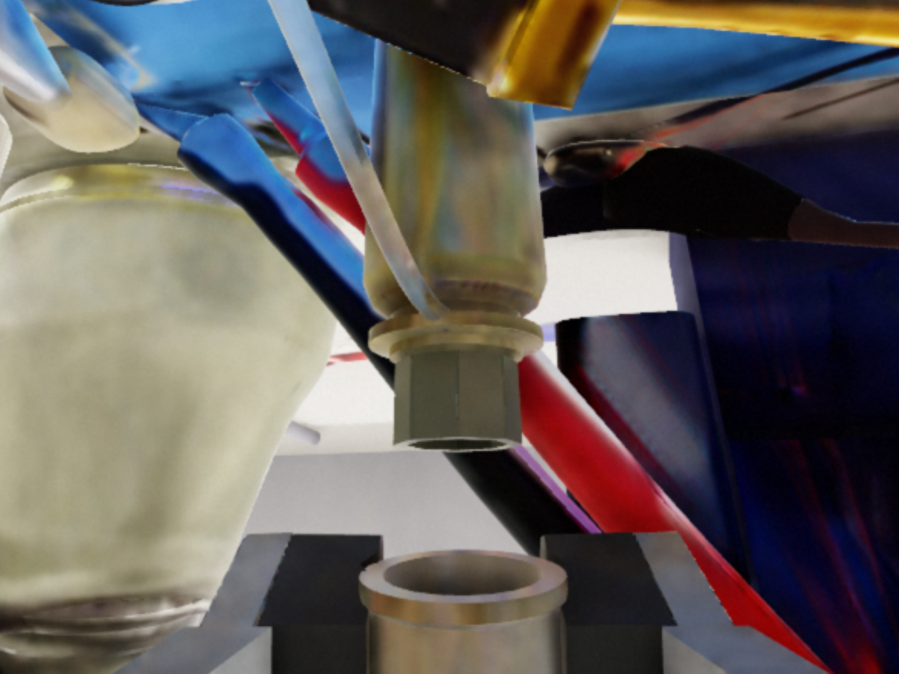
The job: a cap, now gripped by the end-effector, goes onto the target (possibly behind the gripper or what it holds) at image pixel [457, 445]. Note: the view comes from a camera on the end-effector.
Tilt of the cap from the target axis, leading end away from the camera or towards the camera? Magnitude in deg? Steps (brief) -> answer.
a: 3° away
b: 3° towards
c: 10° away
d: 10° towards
If it were straight, the cap would be seen about 92° from end-on
It's seen about 102° from end-on
Its tail end leans 102 - 92 = 10° away from the camera, so its leading end points towards the camera
Answer: d
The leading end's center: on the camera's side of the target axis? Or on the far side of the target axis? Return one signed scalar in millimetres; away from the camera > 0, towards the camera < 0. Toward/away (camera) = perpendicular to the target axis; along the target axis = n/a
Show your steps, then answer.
Leading end at [462, 572], target at [457, 445]
Gap along the axis ≈ 11.2 mm
Pushed straight on, it lands at [460, 442]
Its miss has a component of 2.9 px towards the camera
Scale that way ≈ 1.09 px/mm
Offset = 2.9 / 1.09 = 2.7 mm
Answer: -2.7
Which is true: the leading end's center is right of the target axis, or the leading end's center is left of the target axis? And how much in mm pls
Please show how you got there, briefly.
Leading end at [462, 572], target at [457, 445]
Gap along the axis ≈ 11.2 mm
Pushed straight on, it lands at [460, 442]
Its miss has a component of 2.4 px right
Scale that way ≈ 9.49 px/mm
Offset = 2.4 / 9.49 = 0.3 mm
Answer: Right, 0.3 mm
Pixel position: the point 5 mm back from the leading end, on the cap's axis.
[463, 636]
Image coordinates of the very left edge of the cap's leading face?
[359, 573]
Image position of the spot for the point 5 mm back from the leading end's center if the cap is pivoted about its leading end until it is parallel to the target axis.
[463, 638]
